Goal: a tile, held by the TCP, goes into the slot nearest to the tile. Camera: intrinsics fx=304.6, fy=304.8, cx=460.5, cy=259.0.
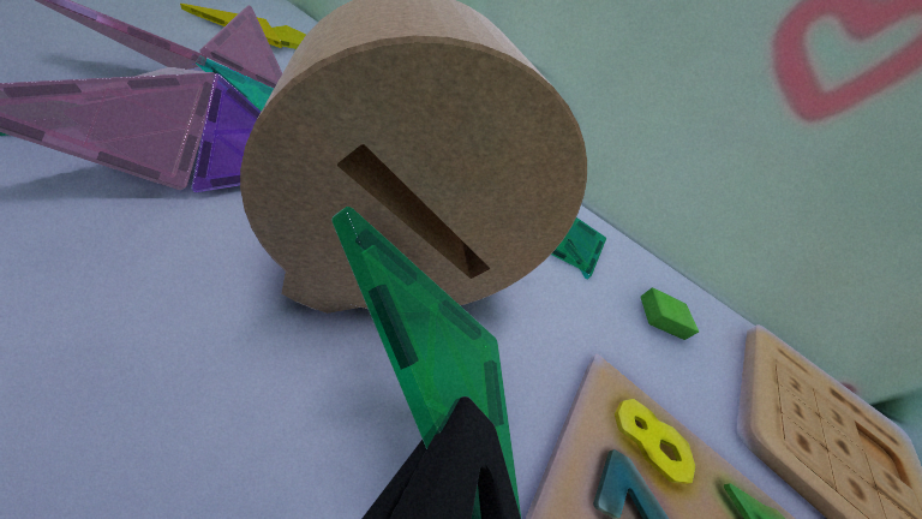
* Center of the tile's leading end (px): x=431, y=288
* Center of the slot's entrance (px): x=430, y=228
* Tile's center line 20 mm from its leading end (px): x=427, y=344
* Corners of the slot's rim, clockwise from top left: x=335, y=164, x=362, y=143, x=490, y=268, x=470, y=279
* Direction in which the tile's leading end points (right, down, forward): [-0.03, -0.66, 0.75]
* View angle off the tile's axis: 47°
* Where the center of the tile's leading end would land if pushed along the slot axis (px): x=423, y=228
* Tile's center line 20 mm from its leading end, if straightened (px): x=439, y=348
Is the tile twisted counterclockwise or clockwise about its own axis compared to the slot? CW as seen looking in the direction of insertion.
Counterclockwise
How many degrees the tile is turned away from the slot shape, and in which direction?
2° counterclockwise
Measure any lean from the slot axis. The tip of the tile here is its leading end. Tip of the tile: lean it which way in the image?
Left
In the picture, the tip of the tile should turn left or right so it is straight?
left
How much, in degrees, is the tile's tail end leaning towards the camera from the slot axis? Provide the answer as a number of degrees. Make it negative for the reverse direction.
+9
